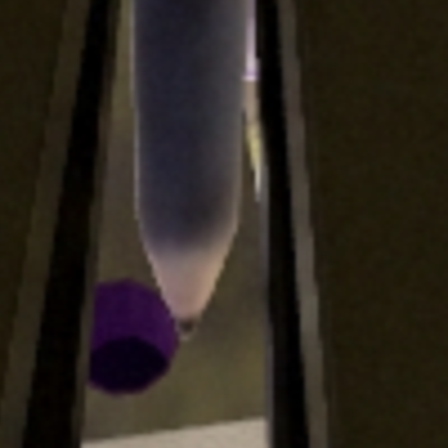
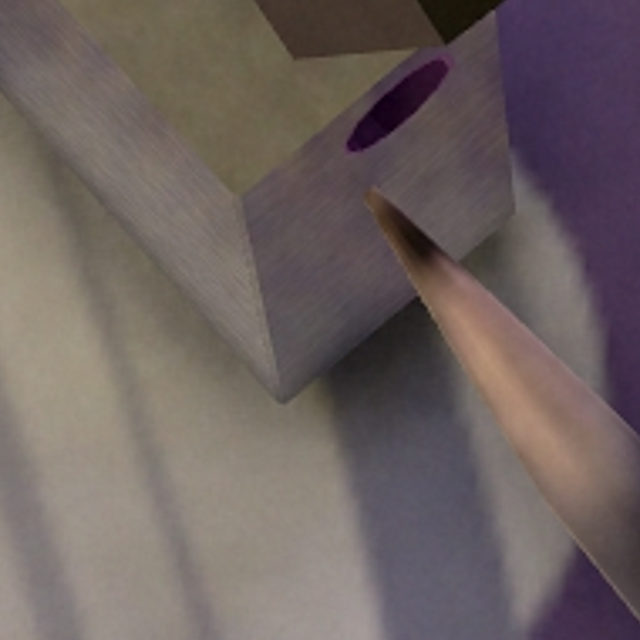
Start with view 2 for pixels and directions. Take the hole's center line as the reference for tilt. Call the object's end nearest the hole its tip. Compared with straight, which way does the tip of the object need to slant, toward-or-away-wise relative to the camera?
Away from the camera
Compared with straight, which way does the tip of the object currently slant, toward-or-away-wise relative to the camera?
Toward the camera
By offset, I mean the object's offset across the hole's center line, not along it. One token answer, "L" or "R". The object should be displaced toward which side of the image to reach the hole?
R
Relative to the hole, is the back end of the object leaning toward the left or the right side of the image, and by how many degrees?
Toward the left side, 3 degrees
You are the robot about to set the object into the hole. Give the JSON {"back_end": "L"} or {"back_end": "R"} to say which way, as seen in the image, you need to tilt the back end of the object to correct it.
{"back_end": "R"}
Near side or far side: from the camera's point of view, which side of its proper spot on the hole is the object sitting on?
Near side
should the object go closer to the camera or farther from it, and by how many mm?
farther from the camera, 1.8 mm
